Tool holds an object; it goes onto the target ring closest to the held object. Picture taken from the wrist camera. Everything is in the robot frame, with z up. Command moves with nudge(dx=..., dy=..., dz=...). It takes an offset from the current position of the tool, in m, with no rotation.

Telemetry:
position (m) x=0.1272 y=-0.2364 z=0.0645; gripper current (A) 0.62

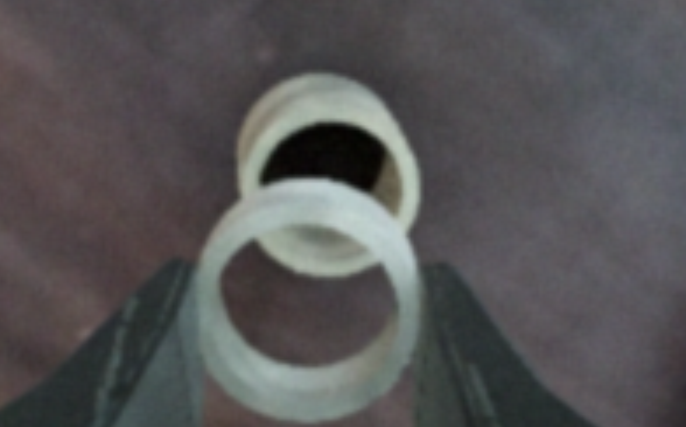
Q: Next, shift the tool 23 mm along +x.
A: nudge(dx=0.0230, dy=0.0000, dz=0.0000)
